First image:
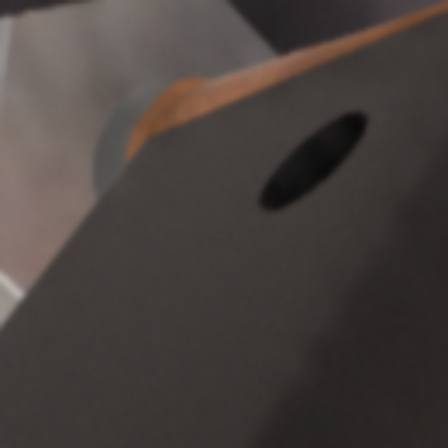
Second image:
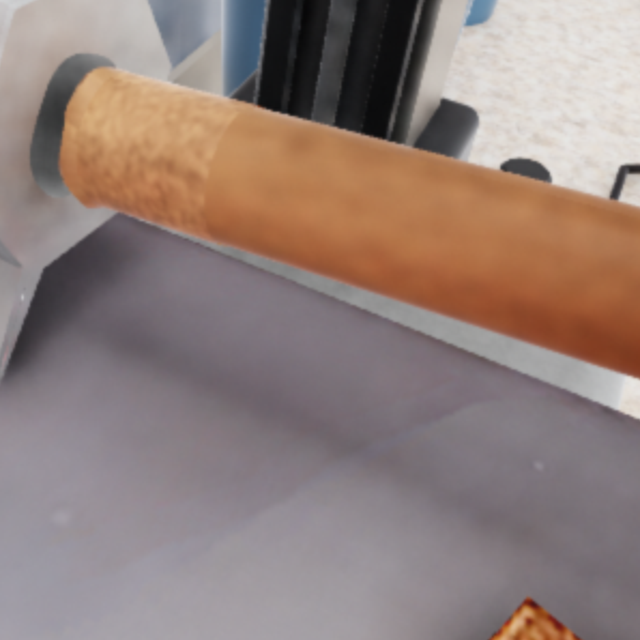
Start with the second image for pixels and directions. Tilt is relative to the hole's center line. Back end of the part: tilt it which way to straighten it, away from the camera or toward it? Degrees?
Away from the camera, 4°
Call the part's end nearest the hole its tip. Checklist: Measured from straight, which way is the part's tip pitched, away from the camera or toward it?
The tip is pitched 4° away from the camera.
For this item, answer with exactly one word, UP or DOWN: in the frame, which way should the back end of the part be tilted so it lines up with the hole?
DOWN
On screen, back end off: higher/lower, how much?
Higher, 6°
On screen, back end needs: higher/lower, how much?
Lower, 6°
